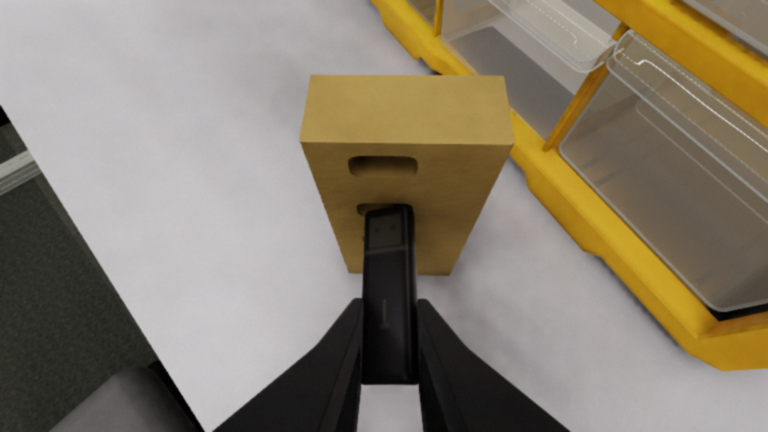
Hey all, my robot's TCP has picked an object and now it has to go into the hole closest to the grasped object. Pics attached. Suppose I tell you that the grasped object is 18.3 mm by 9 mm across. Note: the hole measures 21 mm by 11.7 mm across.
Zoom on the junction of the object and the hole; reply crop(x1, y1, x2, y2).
crop(300, 150, 530, 380)
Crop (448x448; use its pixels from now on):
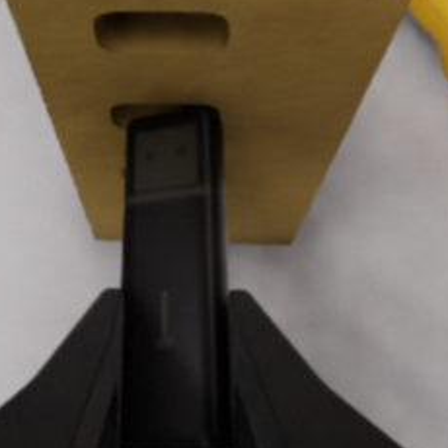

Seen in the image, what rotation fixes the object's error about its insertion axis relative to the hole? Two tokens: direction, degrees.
clockwise 20

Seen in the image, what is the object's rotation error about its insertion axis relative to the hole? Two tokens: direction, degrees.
anticlockwise 20

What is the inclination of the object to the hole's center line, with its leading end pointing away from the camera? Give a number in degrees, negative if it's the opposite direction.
1

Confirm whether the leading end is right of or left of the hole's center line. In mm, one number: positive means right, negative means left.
2

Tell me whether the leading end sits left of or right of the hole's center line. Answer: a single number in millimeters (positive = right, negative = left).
2

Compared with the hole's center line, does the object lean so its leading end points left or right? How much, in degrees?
left, 2 degrees

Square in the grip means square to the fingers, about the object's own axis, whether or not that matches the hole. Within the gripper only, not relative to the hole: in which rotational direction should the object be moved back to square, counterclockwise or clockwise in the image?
Clockwise
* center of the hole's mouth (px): [165, 118]
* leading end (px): [174, 119]
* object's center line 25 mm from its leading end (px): [174, 246]
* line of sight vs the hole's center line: 63 degrees
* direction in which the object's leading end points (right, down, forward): [0.01, -0.89, 0.46]

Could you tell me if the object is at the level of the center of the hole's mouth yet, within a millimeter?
yes
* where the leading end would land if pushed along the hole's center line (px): [174, 117]
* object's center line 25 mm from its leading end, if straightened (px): [170, 246]
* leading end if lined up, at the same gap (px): [165, 120]
